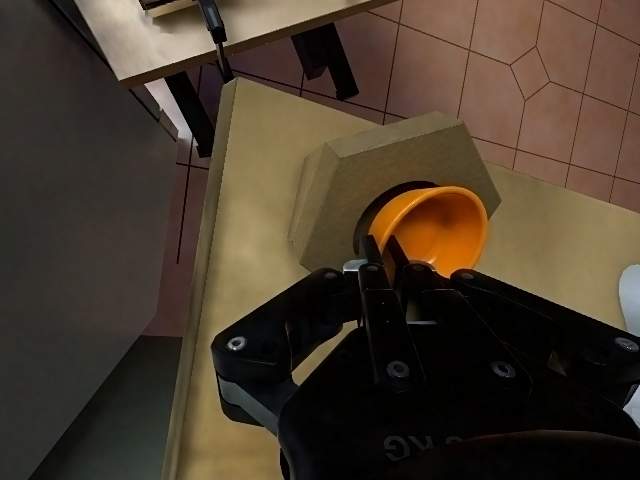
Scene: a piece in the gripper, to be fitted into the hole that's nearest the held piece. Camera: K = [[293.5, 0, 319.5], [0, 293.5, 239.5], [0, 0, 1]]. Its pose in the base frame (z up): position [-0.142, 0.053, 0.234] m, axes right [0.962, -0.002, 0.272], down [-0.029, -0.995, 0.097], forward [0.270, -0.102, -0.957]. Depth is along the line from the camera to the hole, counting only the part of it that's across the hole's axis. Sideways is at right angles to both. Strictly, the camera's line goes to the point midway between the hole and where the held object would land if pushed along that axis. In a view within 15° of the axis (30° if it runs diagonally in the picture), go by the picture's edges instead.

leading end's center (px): (406, 234)
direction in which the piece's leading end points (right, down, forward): [-0.35, -0.41, 0.84]
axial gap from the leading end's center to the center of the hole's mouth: 6.2 mm
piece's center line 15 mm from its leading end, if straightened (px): (418, 247)
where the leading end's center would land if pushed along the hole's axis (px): (401, 229)
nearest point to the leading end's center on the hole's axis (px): (408, 236)
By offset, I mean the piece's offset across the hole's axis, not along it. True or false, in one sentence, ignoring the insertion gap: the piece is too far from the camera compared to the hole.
False, it is not too far from the camera.
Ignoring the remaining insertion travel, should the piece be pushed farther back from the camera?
Yes.
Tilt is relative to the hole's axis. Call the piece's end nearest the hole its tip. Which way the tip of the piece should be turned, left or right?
It should be turned to the right.
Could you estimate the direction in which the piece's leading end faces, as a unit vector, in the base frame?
[-0.09, 0.32, -0.94]
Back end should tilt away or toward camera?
away
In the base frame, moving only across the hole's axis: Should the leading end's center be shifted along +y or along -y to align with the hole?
-y
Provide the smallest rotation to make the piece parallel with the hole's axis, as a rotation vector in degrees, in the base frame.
[9, -5, -3]
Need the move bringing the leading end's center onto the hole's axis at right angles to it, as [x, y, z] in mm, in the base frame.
[2.5, -1.8, -0.9]
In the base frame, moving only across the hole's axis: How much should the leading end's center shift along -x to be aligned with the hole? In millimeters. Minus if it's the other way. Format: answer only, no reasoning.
-2.5
